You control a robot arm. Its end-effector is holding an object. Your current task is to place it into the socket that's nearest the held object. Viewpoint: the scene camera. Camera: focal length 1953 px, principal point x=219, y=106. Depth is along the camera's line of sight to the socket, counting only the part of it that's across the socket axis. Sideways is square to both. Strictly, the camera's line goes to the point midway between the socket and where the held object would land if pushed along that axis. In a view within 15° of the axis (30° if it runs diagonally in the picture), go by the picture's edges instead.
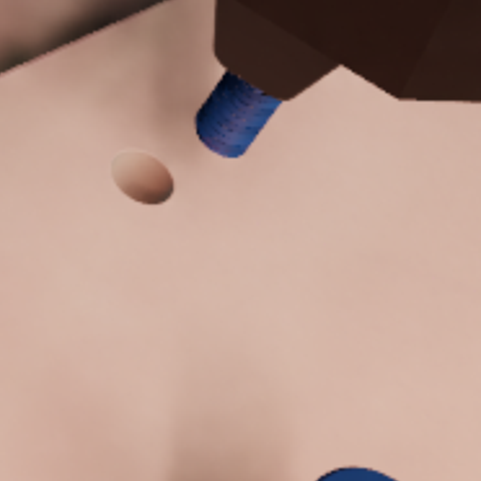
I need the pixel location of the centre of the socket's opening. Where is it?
x=142, y=176

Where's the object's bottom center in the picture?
x=220, y=132

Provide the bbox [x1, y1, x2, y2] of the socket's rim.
[112, 150, 173, 203]

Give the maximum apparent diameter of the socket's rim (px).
67 px

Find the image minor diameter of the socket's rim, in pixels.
46 px

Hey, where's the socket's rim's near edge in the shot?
x=129, y=196

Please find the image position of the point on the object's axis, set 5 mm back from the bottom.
x=237, y=109

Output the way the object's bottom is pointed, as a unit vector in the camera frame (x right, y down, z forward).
[-0.43, 0.61, 0.67]

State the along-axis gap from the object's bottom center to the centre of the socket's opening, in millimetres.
14.6 mm

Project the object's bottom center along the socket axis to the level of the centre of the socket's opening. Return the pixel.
x=175, y=200

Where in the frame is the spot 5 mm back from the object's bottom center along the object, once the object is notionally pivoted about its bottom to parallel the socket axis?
x=237, y=108

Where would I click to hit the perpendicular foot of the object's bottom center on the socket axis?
x=186, y=108

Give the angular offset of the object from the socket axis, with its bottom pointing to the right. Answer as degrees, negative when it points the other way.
-1

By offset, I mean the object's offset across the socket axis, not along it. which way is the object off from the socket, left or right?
right

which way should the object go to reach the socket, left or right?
left

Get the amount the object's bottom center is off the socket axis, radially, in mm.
5.4 mm
